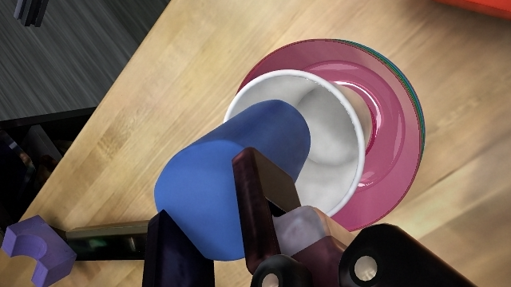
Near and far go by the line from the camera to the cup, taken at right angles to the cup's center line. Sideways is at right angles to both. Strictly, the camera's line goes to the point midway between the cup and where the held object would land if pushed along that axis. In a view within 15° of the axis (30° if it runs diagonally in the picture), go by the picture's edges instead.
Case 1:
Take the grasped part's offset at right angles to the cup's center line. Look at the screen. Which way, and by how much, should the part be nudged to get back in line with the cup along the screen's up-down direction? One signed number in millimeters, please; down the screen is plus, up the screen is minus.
+8.9 mm

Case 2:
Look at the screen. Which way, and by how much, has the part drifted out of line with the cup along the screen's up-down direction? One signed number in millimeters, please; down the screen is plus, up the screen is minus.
-8.9 mm

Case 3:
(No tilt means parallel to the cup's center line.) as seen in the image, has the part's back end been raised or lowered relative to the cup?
it's been lowered.

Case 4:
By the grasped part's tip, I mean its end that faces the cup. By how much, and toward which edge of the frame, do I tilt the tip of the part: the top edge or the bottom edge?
8° toward the bottom edge

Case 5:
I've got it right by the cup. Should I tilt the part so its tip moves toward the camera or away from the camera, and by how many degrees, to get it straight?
Tip toward the camera, 9°

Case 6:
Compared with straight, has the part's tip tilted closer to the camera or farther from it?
Farther from the camera.
